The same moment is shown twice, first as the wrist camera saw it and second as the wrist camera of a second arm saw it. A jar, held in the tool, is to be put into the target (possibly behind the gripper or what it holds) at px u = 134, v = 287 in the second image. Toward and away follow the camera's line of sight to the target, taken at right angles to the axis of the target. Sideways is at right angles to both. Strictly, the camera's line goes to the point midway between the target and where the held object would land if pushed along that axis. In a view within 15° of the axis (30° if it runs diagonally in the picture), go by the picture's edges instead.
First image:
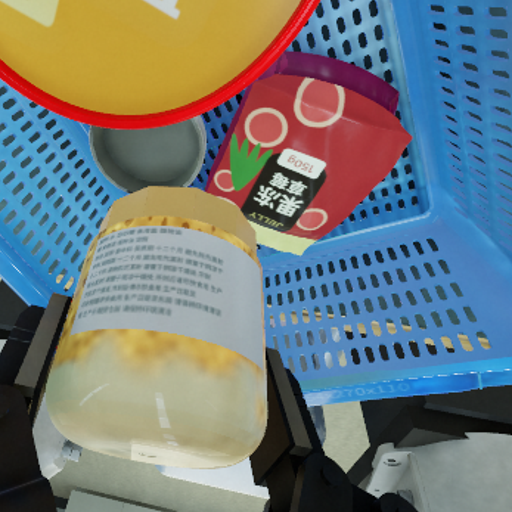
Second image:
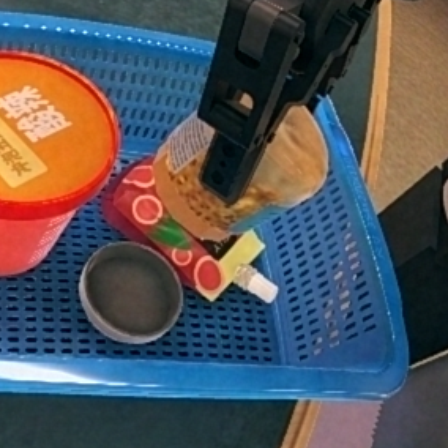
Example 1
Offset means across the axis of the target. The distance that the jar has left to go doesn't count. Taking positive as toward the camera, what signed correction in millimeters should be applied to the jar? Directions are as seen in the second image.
+31 mm
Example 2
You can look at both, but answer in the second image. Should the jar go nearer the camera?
Yes
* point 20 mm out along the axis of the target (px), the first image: (137, 163)
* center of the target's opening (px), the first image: (145, 148)
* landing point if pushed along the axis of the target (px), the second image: (153, 254)
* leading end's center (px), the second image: (198, 190)
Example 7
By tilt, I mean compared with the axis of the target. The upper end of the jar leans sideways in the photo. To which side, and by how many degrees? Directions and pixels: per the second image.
Right, 14°
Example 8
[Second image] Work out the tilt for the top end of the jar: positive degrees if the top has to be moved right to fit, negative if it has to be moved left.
-14°
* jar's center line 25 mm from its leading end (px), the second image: (226, 170)
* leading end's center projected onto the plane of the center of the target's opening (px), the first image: (198, 155)
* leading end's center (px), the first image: (177, 240)
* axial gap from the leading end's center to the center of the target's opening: 80 mm
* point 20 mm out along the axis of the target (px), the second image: (143, 274)
